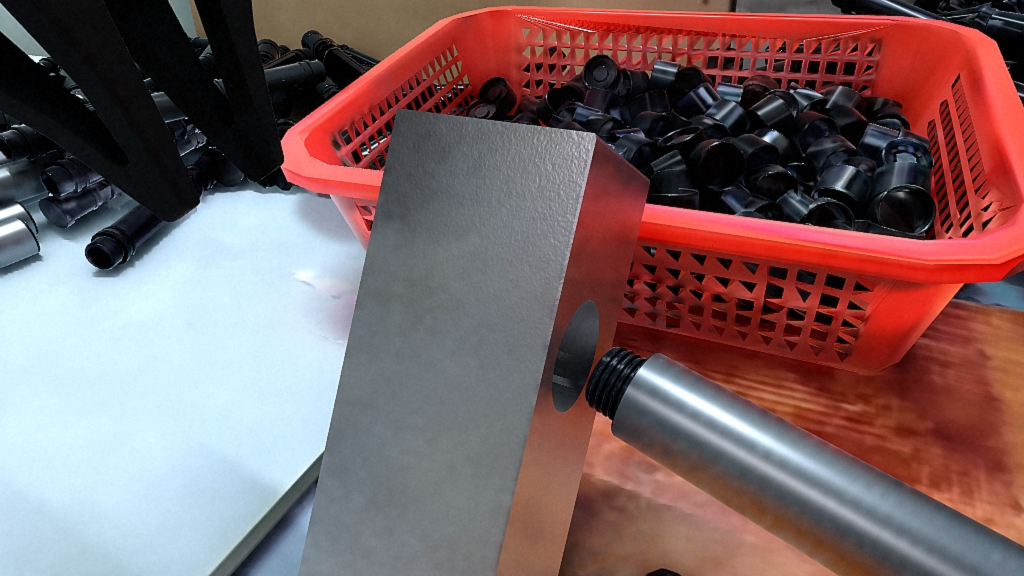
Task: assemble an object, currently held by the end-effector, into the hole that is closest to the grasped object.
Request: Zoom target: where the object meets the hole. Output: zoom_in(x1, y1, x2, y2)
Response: zoom_in(450, 76, 950, 576)
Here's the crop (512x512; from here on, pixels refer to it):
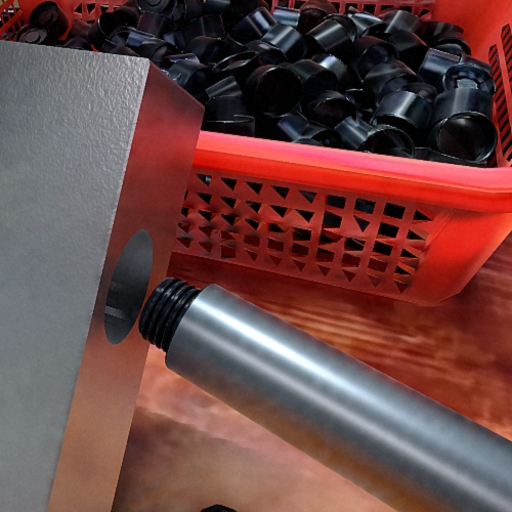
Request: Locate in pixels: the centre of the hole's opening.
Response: [130, 287]
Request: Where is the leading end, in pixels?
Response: [155, 305]
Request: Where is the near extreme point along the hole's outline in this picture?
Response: [110, 281]
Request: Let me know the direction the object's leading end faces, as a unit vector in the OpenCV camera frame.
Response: [-0.77, -0.42, 0.47]
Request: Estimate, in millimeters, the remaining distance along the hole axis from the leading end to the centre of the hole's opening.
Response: 4.7 mm
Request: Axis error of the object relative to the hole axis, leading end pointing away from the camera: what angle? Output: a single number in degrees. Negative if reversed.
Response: 2
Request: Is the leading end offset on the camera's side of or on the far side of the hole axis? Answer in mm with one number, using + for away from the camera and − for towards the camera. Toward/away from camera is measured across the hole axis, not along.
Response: 11.4
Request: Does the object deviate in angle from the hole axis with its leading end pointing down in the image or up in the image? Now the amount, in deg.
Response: 13° up
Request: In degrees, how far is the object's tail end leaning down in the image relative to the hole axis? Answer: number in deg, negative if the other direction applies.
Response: 13
